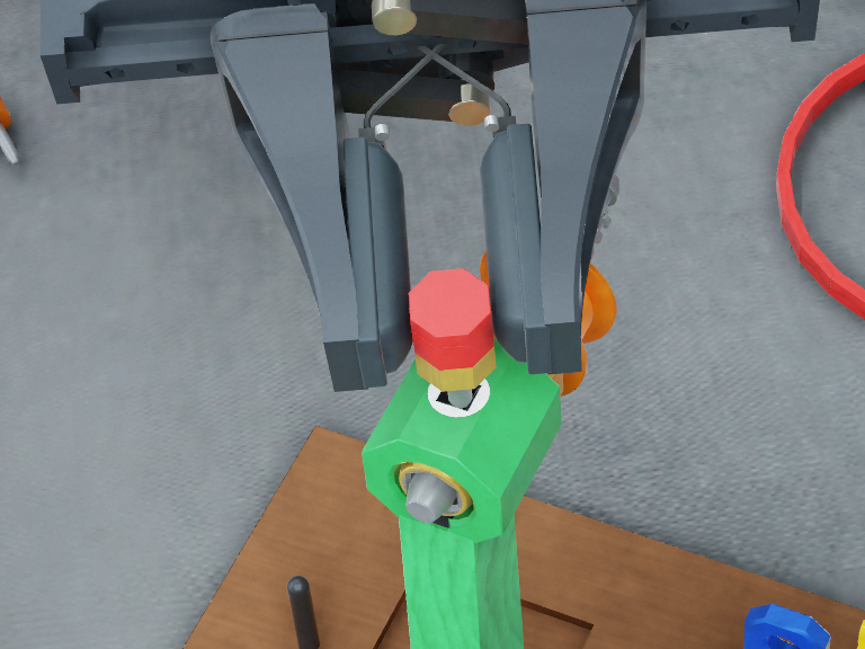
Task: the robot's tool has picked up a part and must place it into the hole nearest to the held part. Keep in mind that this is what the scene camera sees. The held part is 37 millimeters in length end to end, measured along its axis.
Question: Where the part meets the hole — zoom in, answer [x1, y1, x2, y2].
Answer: [380, 260, 580, 460]
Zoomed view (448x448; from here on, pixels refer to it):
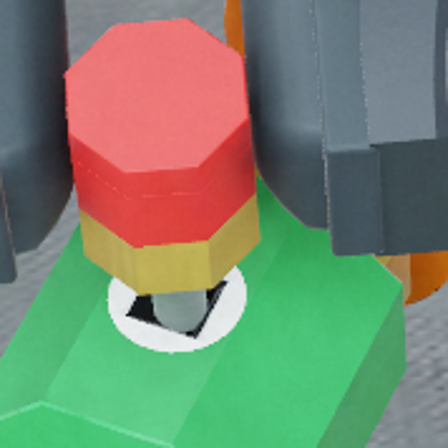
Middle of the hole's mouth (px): (176, 296)
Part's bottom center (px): (181, 318)
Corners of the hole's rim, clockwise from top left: (159, 259), (223, 281), (193, 334), (129, 312)
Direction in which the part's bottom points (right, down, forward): [0.07, 0.55, 0.83]

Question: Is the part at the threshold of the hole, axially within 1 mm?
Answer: Yes
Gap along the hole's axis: 0.6 mm
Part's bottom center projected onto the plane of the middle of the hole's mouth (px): (182, 322)

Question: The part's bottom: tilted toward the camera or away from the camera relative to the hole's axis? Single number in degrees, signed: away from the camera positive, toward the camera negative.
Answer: 5

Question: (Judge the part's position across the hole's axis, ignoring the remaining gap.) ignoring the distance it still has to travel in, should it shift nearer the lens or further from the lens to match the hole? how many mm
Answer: further from the lens, 3.0 mm

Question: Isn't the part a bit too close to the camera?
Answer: Yes
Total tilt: 5°
